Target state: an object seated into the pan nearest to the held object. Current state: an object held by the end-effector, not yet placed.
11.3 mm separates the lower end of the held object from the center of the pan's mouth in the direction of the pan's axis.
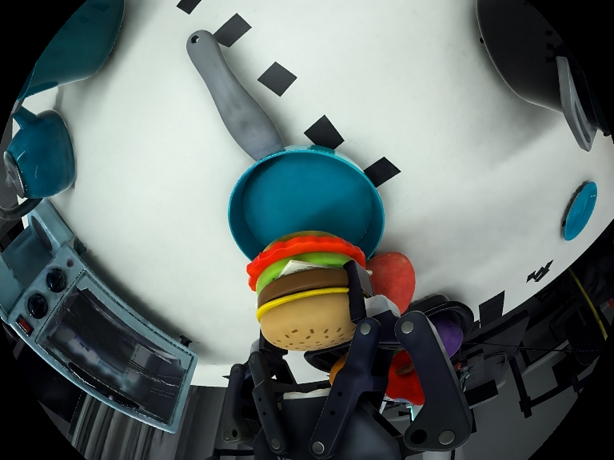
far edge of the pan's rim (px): (298, 280)
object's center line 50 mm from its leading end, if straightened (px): (297, 316)
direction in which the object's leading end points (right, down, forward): [-0.15, -0.75, 0.65]
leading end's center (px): (304, 256)
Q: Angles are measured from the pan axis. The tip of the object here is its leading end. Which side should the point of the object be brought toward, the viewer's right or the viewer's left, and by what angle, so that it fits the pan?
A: The viewer's right, 13.6°
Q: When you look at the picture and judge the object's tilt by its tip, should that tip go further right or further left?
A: The tip should go further right.
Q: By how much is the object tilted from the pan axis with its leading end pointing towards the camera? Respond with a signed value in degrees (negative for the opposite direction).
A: 12.2
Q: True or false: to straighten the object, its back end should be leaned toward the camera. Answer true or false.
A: true
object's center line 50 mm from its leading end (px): (315, 323)
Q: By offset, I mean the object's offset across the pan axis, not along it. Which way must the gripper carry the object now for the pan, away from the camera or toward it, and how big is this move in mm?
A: Toward the camera, 15.6 mm.
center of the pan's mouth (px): (304, 229)
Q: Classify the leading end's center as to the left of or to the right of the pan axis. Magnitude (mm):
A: right, 2.3 mm
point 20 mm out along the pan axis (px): (301, 247)
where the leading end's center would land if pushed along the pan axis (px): (305, 246)
